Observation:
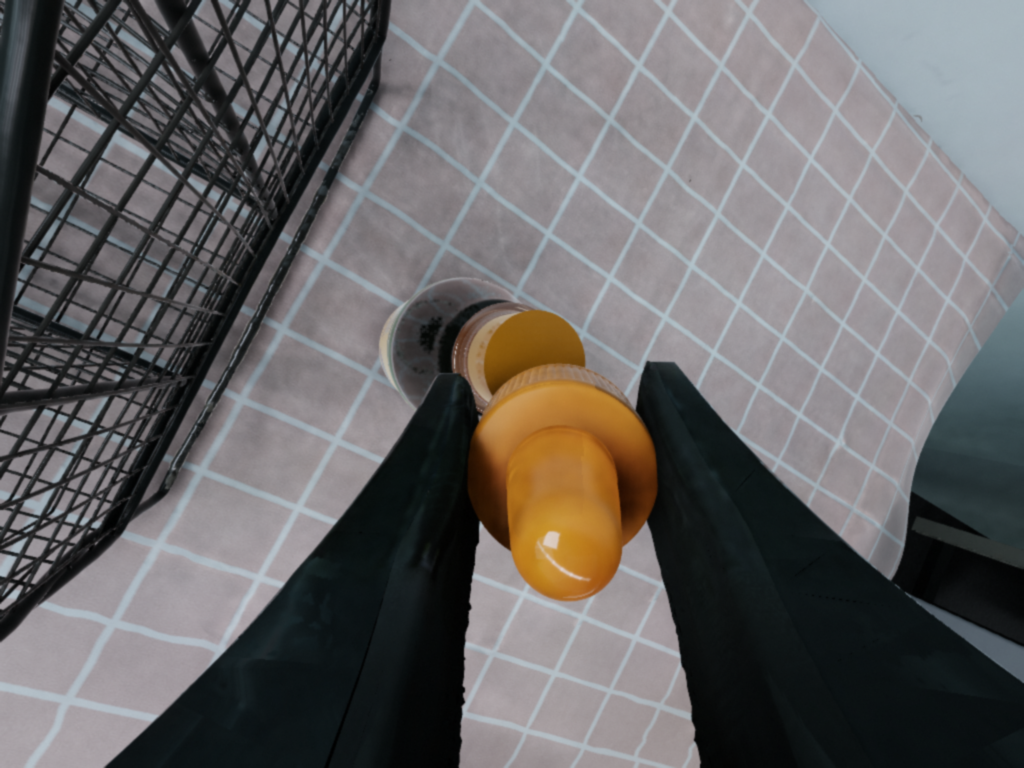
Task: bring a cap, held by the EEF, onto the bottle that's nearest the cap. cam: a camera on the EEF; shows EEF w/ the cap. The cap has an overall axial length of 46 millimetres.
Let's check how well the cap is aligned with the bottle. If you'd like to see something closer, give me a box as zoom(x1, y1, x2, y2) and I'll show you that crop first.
zoom(410, 228, 950, 768)
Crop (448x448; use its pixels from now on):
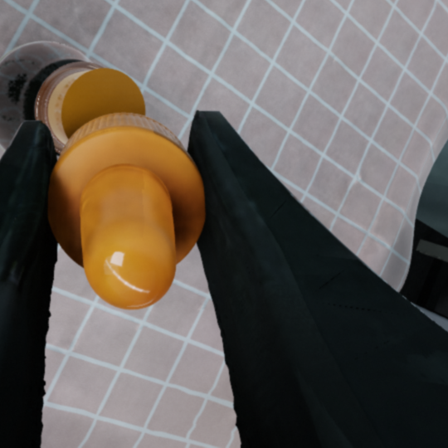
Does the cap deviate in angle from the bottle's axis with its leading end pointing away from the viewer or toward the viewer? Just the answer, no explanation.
away
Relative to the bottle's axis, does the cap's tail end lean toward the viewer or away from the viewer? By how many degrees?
22° toward
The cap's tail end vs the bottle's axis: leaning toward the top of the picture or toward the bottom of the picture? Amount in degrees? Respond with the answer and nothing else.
9° down
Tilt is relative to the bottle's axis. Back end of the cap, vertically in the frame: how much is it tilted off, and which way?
9°, down
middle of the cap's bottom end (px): (123,179)
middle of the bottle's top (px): (104,114)
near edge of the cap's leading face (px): (60,154)
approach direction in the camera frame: [-0.33, -0.09, 0.94]
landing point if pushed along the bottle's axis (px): (95,165)
